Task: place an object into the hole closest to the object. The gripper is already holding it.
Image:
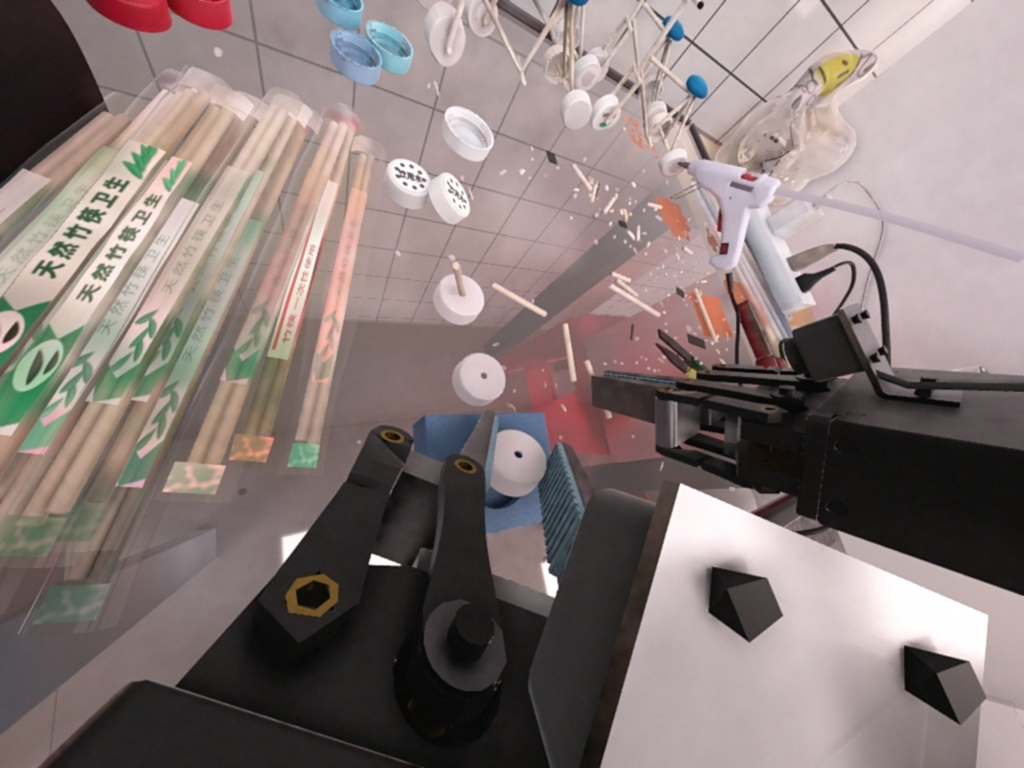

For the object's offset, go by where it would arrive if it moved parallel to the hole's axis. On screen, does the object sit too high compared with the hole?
Yes
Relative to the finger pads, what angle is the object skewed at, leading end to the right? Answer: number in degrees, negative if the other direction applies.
+0.2
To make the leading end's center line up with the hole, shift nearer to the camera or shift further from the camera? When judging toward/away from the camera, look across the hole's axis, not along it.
Nearer
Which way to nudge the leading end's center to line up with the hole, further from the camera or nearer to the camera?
Nearer
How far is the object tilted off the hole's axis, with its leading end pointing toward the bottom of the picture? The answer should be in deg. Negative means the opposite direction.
+25.4
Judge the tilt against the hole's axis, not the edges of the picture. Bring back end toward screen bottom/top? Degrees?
Toward screen bottom, 25.4°
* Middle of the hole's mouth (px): [498, 471]
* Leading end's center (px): [509, 467]
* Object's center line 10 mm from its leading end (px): [517, 455]
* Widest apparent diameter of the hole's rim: 72 px
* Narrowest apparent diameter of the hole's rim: 62 px
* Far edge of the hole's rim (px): [526, 465]
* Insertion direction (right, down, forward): [-0.49, 0.31, 0.82]
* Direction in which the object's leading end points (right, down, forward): [-0.36, 0.69, 0.63]
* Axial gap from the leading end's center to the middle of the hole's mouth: 6.6 mm
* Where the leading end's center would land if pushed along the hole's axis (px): [503, 468]
